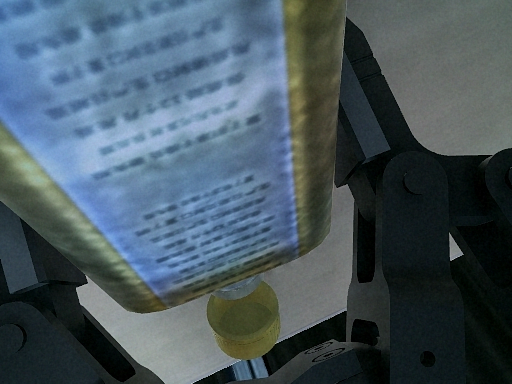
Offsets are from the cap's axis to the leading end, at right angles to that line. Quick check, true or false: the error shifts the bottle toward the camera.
False
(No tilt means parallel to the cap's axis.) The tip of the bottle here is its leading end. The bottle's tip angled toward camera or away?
away
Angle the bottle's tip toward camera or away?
toward
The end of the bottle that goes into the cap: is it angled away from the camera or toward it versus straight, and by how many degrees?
Away from the camera, 12°
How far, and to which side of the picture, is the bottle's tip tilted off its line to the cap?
3° to the right
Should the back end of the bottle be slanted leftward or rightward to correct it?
It should be slanted rightward.
